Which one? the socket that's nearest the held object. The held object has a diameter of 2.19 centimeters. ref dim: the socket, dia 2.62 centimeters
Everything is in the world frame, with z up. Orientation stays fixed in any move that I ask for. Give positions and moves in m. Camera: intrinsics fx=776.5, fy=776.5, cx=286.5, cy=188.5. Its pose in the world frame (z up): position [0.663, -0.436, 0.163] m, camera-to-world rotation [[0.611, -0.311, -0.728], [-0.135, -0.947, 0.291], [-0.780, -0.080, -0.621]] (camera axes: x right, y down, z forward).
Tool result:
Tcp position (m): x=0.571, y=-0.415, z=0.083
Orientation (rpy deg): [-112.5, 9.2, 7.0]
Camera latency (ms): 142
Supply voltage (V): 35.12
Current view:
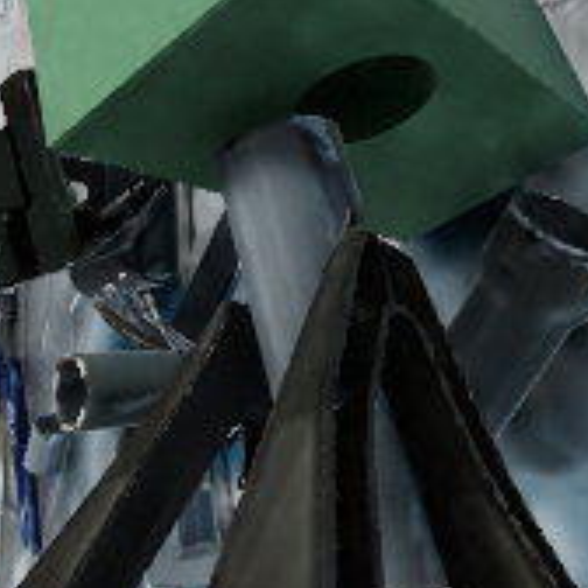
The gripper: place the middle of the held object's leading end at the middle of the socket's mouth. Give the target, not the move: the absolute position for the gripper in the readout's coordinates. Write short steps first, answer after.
Now at x=0.571, y=-0.415, z=0.083
Move by x=0.010, y=0.005, z=-0.012
x: 0.571 + 0.010 = 0.581
y: -0.415 + 0.005 = -0.410
z: 0.083 - 0.012 = 0.071
Final answer: x=0.581, y=-0.410, z=0.071
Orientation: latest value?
[-112.5, 9.2, 7.0]
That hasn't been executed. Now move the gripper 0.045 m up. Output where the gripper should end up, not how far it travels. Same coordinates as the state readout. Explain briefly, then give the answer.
Now at x=0.571, y=-0.415, z=0.083
Move by x=0.000, y=0.000, z=0.045
x: 0.571 + 0.000 = 0.571
y: -0.415 + 0.000 = -0.415
z: 0.083 + 0.045 = 0.128
Final answer: x=0.571, y=-0.415, z=0.128
